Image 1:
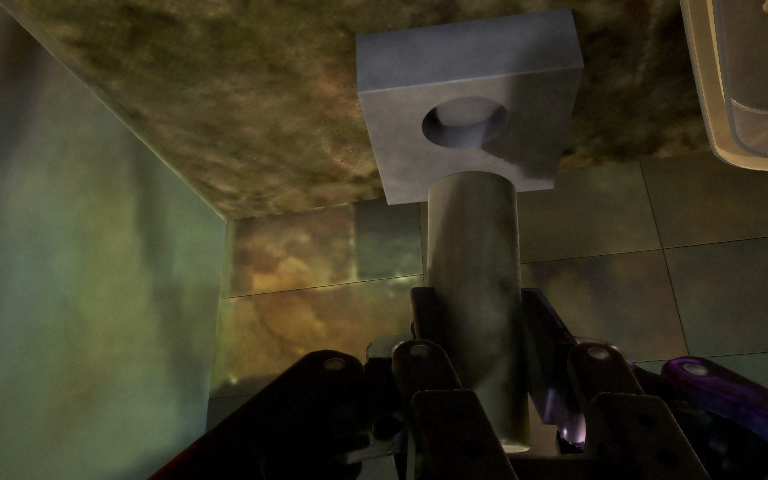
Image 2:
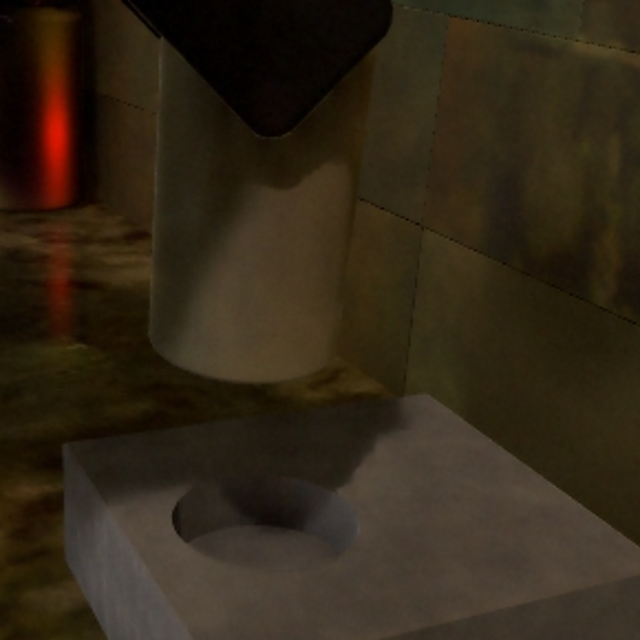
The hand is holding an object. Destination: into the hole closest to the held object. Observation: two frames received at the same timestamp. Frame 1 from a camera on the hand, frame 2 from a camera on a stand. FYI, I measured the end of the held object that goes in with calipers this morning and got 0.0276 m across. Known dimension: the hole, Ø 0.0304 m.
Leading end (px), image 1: [471, 192]
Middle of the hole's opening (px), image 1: [464, 124]
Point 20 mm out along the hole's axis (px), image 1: [470, 172]
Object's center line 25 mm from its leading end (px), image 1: [473, 264]
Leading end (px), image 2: [243, 342]
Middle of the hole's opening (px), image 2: [266, 518]
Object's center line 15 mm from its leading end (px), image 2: [251, 245]
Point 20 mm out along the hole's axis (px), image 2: [273, 404]
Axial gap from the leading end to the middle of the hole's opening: 31.0 mm
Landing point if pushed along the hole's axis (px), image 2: [233, 526]
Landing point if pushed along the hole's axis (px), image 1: [462, 113]
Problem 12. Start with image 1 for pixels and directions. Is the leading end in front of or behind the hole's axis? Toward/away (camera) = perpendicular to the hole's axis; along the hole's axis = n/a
In front
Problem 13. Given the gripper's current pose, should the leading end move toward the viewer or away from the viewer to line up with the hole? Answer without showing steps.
Away
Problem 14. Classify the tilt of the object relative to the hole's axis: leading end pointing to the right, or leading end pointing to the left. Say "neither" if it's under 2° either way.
Right
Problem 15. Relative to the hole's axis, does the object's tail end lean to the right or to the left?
Left
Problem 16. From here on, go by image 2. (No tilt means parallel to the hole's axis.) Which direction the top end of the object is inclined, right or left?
It is inclined to the right.
